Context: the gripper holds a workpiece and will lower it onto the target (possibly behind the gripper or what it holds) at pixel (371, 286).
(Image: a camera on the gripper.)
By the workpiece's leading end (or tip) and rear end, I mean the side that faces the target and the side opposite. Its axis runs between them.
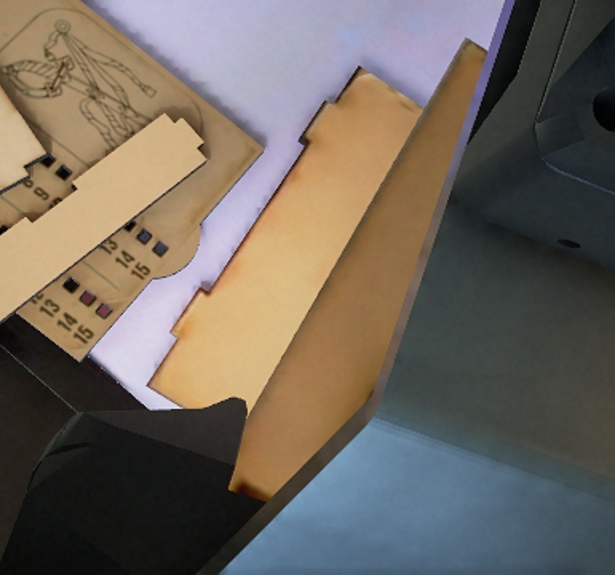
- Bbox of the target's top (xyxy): [129, 51, 577, 547]
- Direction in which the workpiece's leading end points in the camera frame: [-0.23, 0.28, 0.93]
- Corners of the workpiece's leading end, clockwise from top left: [455, 39], [547, 95], [301, 571], [182, 503]
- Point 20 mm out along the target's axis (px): [387, 272]
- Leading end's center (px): [387, 273]
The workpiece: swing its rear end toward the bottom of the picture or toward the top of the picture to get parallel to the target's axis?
Down
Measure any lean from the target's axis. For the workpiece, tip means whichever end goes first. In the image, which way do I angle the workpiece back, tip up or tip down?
Tip up
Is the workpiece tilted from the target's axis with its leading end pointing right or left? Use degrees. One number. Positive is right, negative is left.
-1
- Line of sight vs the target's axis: 18 deg
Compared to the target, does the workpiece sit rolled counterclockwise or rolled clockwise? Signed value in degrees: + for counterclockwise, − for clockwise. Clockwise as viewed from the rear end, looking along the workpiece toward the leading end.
1
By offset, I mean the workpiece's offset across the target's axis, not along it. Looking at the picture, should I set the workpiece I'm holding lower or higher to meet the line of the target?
higher
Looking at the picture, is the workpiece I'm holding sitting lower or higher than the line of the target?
lower
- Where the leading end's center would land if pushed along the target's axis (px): [338, 315]
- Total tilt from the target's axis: 5 deg
